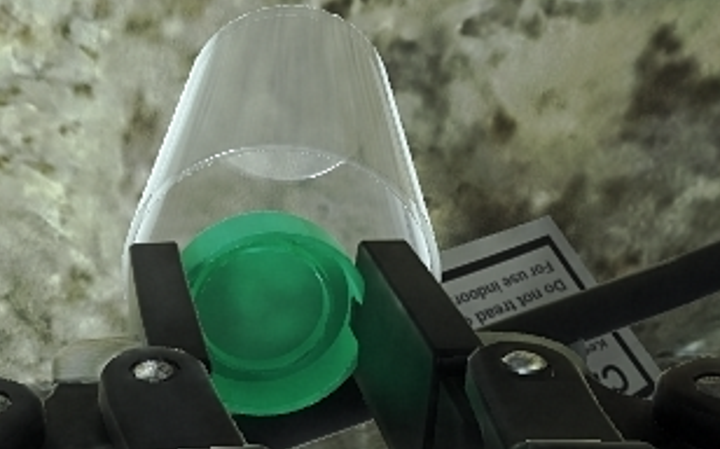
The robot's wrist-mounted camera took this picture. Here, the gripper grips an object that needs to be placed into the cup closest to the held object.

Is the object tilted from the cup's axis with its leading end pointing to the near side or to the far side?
far side
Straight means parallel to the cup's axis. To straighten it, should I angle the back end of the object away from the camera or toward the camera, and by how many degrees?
Away from the camera, 10 degrees
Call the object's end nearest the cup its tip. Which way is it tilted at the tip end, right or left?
left
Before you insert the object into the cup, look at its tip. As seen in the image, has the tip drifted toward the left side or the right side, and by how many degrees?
The left side, 11 degrees
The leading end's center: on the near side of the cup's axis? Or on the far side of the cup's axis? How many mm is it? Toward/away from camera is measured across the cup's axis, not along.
7.5 mm to the near side
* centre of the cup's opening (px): [276, 283]
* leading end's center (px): [258, 300]
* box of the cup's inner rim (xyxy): [130, 152, 430, 398]
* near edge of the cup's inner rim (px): [284, 151]
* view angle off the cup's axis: 34°
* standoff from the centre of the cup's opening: 16.3 mm
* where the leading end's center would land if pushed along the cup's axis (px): [262, 245]
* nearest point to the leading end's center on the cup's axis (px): [273, 340]
